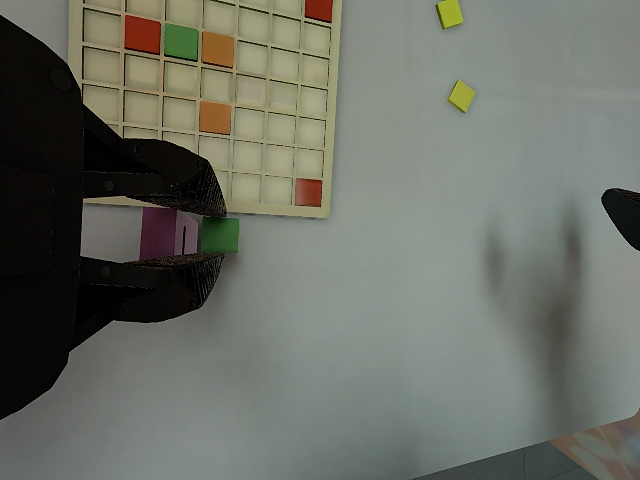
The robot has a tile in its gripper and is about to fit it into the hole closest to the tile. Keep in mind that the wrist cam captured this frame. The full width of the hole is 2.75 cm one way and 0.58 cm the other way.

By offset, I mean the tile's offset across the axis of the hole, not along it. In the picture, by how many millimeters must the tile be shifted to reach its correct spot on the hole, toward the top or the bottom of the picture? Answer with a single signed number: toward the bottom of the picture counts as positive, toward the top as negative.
+9.6 mm

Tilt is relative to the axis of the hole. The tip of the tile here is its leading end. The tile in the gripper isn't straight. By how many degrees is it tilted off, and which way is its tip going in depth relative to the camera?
5°, tip away from the camera

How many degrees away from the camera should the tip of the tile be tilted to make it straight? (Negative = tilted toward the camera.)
-5°

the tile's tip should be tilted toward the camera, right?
yes
